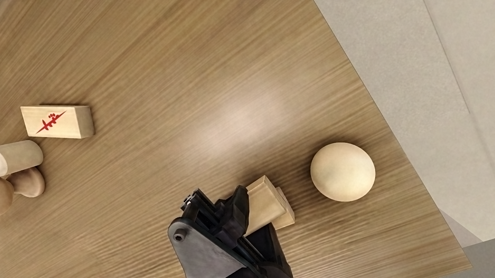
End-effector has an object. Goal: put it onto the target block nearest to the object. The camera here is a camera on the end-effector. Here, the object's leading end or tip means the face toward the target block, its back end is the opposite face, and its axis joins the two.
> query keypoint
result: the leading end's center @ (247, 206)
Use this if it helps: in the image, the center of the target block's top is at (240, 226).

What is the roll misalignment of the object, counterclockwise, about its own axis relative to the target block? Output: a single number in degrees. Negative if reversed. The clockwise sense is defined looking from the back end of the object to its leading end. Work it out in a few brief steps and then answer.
Across its leading end, its midline runs from (236, 193) to (257, 220)
Matched to the target block, that would run from (238, 192) to (255, 221)
So it's rolled about 8° counterclockwise
Final answer: 8
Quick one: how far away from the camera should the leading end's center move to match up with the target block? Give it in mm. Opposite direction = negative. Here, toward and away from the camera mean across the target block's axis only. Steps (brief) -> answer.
Leading end at (247, 206), target block at (240, 226)
Gap along the axis ≈ 2.1 mm
Pushed straight on, it lands at (247, 205)
Its miss has a component of 22.2 px toward the camera
Scale that way ≈ 0.98 px/mm
Offset = 22.2 / 0.98 = 22.7 mm
Final answer: 22.7
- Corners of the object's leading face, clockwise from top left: (210, 210), (265, 174), (286, 202), (230, 236)
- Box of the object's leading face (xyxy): [210, 174, 286, 236]
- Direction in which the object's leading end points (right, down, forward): [0.15, -0.21, 0.97]
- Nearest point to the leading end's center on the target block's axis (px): (240, 228)
